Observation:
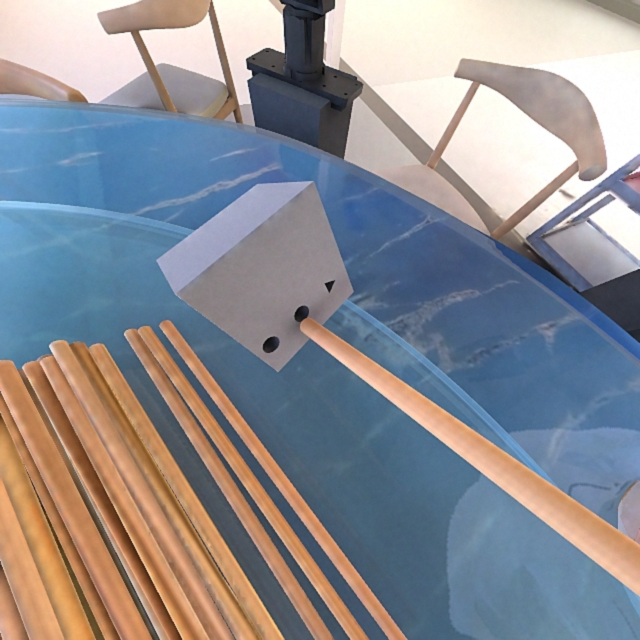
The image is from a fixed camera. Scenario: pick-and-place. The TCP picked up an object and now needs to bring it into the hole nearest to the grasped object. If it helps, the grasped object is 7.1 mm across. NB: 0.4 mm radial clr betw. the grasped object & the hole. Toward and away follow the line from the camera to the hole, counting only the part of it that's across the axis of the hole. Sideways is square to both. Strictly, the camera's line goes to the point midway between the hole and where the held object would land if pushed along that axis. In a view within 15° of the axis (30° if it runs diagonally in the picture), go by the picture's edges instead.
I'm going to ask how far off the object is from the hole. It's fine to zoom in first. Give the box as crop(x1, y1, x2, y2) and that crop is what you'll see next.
crop(270, 280, 370, 380)
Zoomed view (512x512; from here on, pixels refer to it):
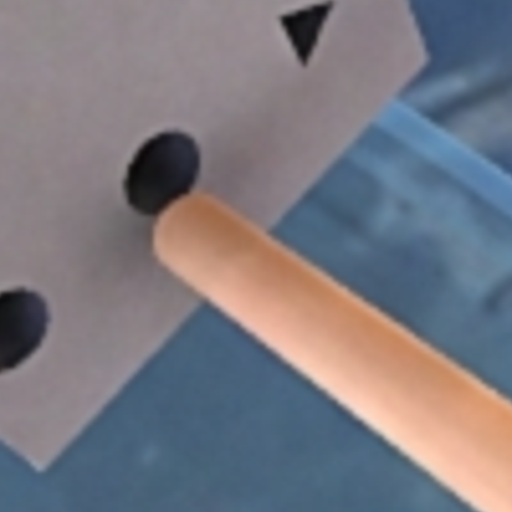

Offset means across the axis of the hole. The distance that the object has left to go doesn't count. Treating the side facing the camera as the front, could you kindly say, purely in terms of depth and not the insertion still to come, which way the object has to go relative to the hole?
Toward the front

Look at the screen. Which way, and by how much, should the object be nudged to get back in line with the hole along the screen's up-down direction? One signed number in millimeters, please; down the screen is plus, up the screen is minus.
-2.8 mm

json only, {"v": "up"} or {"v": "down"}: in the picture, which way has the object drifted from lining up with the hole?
{"v": "down"}

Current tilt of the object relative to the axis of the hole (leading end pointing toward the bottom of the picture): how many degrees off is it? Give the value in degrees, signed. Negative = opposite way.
-1
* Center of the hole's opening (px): (163, 173)
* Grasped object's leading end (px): (183, 227)
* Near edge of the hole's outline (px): (134, 153)
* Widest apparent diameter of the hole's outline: 93 px
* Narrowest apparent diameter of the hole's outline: 66 px
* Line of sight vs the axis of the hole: 45°
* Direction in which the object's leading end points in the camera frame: [-0.64, -0.42, 0.64]
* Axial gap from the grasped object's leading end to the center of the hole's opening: 2.7 mm
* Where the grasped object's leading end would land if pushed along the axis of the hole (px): (165, 213)
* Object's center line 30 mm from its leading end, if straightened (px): (446, 412)
